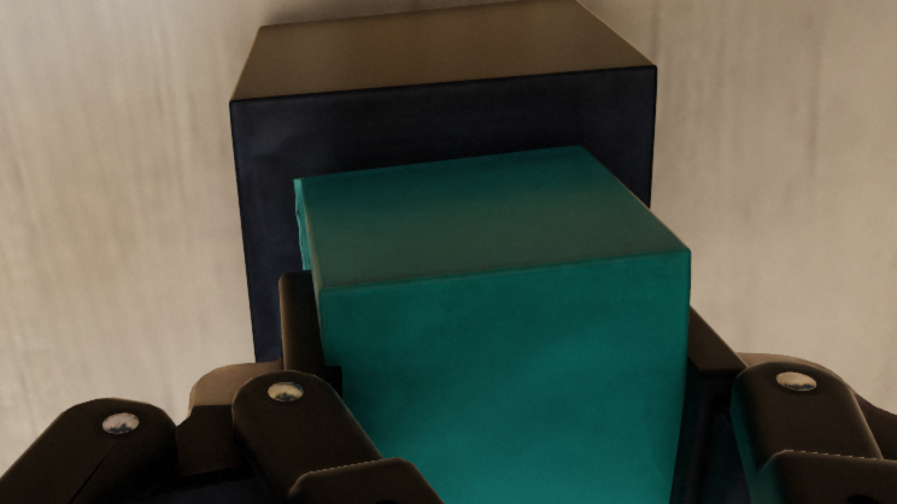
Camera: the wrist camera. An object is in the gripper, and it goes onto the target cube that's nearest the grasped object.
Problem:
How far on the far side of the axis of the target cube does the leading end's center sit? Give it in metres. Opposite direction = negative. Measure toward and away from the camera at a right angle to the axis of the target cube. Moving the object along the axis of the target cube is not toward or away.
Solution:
0.0005

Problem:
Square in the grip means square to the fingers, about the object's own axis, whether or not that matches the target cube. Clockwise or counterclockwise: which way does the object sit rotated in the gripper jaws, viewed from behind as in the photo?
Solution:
Counterclockwise

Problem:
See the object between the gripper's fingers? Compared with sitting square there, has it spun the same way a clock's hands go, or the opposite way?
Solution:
It has spun the opposite way to a clock's hands, by 5°.

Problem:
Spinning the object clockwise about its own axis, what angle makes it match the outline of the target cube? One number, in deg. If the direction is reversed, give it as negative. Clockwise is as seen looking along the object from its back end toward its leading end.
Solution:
1

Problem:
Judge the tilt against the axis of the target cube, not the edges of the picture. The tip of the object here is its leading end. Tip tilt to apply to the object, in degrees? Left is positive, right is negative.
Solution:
-5°

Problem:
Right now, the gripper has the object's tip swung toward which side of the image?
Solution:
Left
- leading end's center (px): (441, 290)
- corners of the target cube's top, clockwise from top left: (225, 99), (661, 63), (638, 440), (263, 453)
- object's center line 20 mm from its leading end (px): (464, 344)
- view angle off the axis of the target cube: 24°
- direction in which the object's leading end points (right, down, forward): [0.02, -0.41, 0.91]
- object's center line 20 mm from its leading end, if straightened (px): (452, 346)
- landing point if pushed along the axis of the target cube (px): (439, 281)
